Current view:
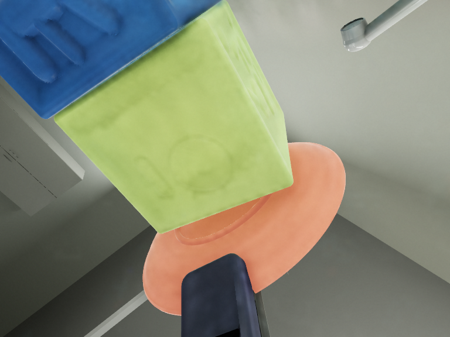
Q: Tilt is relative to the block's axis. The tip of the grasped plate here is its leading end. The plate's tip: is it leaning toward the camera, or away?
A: away
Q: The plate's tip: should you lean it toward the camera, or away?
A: toward
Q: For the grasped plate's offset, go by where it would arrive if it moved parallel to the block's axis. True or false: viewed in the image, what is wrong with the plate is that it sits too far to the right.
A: False
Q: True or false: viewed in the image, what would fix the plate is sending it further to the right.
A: True
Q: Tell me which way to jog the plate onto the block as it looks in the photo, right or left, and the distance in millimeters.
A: Right, 8.0 millimeters
